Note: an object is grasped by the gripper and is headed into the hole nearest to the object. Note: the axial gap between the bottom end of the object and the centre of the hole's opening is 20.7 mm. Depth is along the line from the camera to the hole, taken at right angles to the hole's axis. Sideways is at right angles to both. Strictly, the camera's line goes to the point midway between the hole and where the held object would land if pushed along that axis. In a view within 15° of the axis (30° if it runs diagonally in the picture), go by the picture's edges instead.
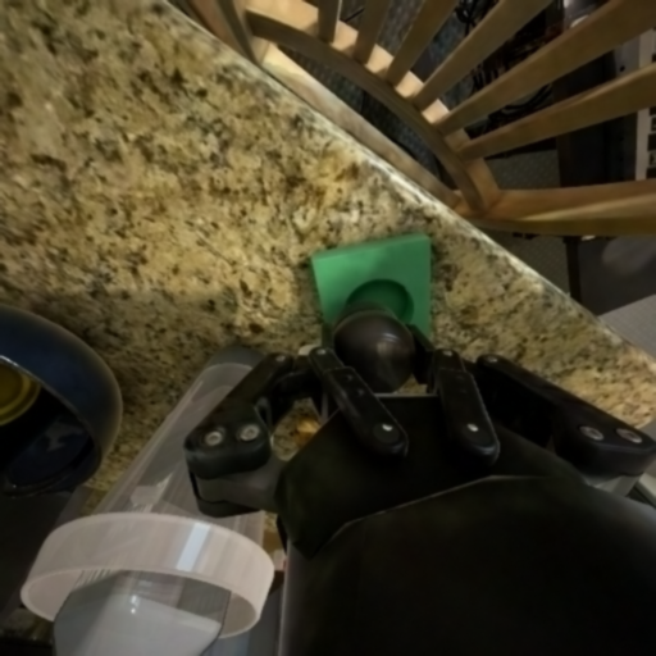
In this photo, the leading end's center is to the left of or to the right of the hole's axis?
Left

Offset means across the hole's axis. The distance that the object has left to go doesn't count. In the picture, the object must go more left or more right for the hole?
More right

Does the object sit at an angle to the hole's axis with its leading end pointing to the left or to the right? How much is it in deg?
Left, 1.0°

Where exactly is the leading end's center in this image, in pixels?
(364, 332)

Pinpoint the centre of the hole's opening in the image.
(378, 313)

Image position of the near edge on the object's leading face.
(353, 302)

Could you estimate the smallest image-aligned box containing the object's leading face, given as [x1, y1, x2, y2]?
[330, 300, 398, 360]

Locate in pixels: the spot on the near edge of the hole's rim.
(368, 281)

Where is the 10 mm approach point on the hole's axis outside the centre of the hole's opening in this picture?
(381, 319)

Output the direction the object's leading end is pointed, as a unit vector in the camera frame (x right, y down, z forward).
[-0.03, -0.48, 0.88]

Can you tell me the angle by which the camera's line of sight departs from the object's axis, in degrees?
31.1°

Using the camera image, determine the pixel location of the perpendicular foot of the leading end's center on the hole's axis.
(384, 326)

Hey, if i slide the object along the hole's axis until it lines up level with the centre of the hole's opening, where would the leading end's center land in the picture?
(360, 318)
